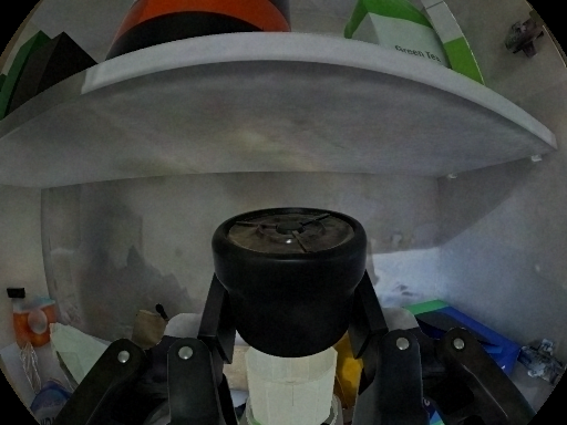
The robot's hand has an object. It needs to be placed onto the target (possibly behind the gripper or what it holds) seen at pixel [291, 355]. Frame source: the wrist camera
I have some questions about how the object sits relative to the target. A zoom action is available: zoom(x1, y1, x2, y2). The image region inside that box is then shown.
zoom(200, 195, 430, 425)
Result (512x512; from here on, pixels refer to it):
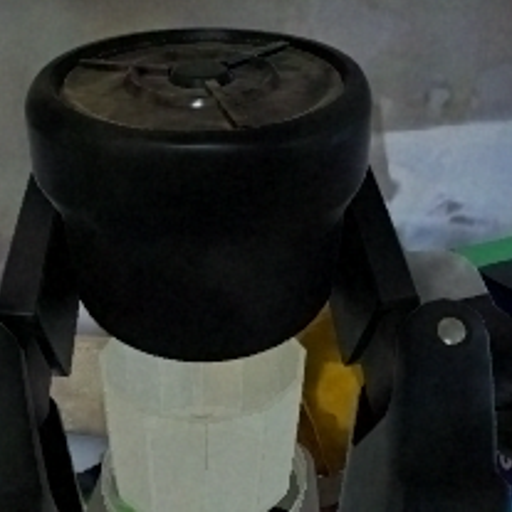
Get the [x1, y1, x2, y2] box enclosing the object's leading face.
[76, 197, 333, 364]
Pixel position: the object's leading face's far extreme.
(204, 197)
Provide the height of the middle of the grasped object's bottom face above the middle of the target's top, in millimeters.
21.7 mm
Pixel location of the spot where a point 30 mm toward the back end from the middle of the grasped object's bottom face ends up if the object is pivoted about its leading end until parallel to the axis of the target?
(203, 105)
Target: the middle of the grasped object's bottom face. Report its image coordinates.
(205, 265)
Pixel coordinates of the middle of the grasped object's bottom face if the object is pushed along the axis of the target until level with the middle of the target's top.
(205, 358)
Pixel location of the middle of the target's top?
(202, 356)
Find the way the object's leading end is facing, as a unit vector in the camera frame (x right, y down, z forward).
[0.03, 0.96, 0.26]
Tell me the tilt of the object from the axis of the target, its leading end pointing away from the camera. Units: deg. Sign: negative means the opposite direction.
+16
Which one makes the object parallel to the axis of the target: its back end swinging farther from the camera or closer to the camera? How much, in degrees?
Farther, 16°
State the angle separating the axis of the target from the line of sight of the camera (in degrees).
54°
